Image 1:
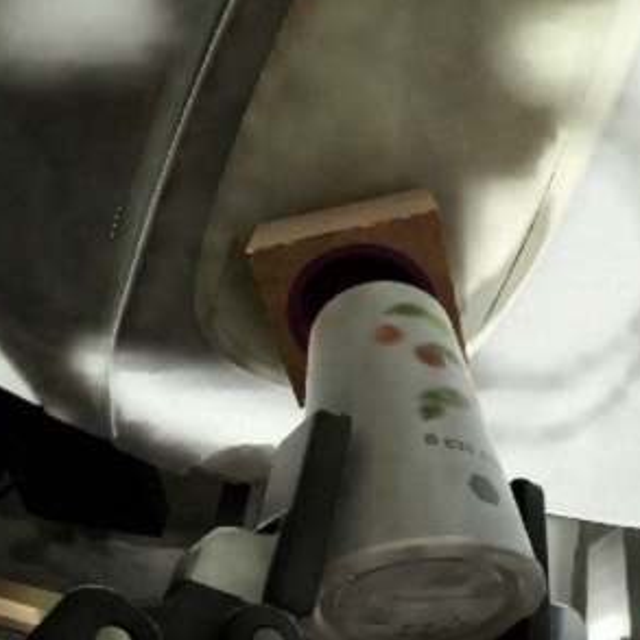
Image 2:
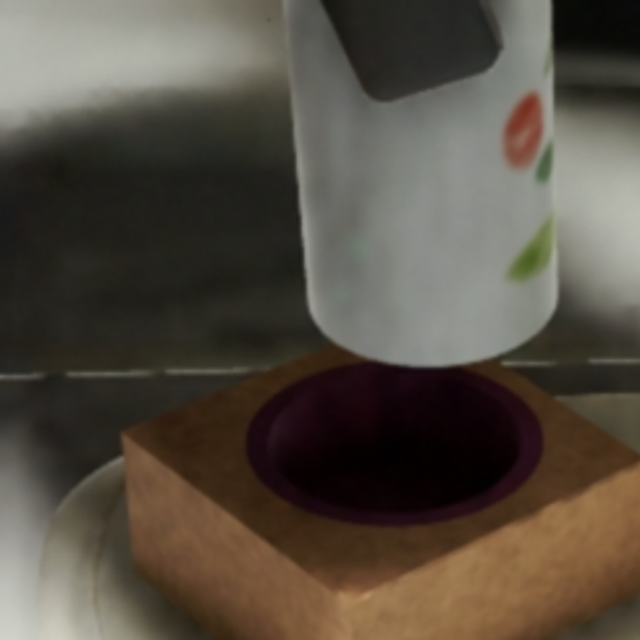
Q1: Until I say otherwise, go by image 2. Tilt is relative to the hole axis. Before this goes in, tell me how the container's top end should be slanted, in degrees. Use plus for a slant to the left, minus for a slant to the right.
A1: -2°
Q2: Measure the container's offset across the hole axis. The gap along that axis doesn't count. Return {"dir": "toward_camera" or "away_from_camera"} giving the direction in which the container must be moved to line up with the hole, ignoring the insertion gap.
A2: {"dir": "away_from_camera"}
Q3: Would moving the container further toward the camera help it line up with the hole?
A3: No
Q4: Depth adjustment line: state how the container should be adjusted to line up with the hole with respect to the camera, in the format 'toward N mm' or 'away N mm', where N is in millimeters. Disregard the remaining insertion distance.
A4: away 2.4 mm
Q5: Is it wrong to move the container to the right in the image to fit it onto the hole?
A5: Yes
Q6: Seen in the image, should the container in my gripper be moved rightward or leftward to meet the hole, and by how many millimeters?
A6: Leftward, 6.9 mm
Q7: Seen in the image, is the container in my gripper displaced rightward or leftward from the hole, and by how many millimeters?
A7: Rightward, 6.9 mm
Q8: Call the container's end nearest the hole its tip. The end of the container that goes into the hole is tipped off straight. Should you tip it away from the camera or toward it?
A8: toward
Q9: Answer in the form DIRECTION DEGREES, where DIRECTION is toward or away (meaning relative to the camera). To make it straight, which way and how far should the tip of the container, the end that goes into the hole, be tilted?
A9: toward 2
